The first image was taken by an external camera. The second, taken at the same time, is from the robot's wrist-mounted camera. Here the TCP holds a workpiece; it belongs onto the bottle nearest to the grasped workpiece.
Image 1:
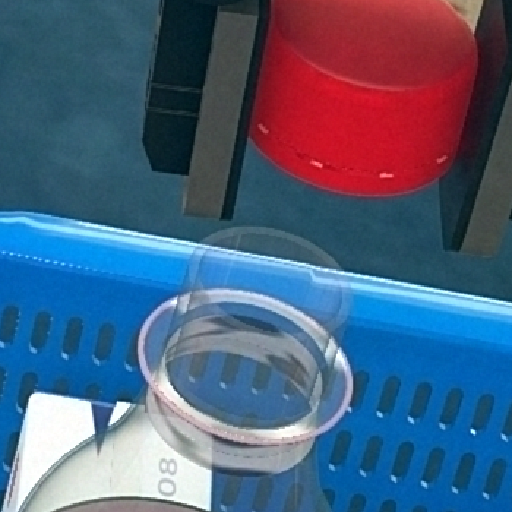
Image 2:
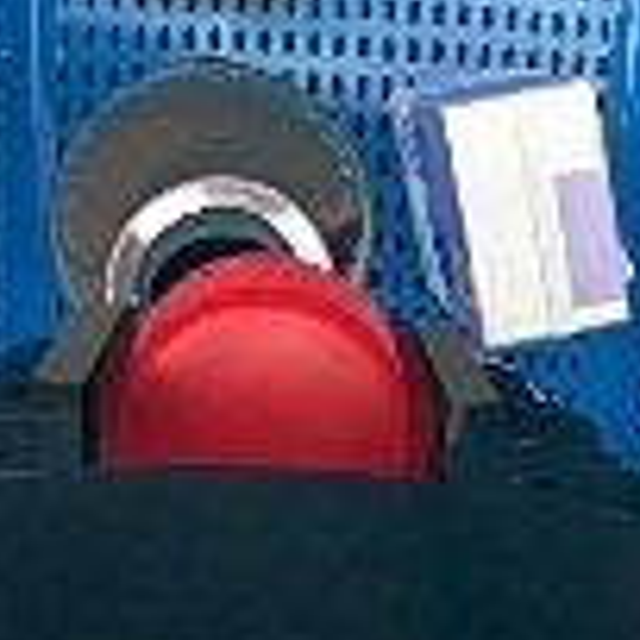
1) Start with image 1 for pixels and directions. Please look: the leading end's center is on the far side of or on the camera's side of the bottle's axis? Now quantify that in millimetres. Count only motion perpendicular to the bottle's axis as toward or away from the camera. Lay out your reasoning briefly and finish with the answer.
Leading end at (349, 124), bottle at (271, 282)
Gap along the axis ≈ 31.9 mm
Pushed straight on, it lands at (295, 293)
Its miss has a component of 3.3 px towards the camera
Scale that way ≈ 4.35 px/mm
Offset = 3.3 / 4.35 = 0.8 mm
Answer: Camera's side, 0.8 mm
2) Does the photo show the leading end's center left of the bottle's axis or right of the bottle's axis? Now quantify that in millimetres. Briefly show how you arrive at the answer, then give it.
Leading end at (349, 124), bottle at (271, 282)
Gap along the axis ≈ 31.9 mm
Pushed straight on, it lands at (295, 293)
Its miss has a component of 26.9 px right
Scale that way ≈ 6.85 px/mm
Offset = 26.9 / 6.85 = 3.9 mm
Answer: Right, 3.9 mm
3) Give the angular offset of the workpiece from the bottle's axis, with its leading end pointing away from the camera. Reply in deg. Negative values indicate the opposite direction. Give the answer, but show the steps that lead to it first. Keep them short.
If it were straight, the workpiece would be seen about 55° from end-on
It's seen about 53° from end-on
Its rear end leans 55 - 53 = 2° towards the camera, so its leading end points away from the camera
Answer: 2
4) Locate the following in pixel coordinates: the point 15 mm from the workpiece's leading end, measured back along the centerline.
(370, 38)
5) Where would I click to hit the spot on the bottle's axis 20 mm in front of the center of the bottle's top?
(302, 177)
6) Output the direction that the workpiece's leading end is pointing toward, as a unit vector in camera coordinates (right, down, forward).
[-0.14, 0.79, 0.60]
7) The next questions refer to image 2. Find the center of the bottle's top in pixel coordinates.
(223, 315)
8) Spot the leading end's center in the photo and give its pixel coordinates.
(264, 388)
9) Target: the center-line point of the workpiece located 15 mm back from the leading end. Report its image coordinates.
(264, 430)
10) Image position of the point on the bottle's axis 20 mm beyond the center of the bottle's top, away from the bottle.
(228, 349)
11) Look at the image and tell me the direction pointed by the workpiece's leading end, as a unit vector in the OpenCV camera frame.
[0.07, -0.35, 0.94]
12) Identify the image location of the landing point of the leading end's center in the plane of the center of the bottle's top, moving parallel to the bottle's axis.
(250, 327)
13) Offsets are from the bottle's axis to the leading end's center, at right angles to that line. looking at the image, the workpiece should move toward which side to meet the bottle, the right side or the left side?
the left side
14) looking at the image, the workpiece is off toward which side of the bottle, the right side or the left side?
the right side
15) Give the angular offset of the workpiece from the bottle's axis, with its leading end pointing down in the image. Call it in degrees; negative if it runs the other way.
-1
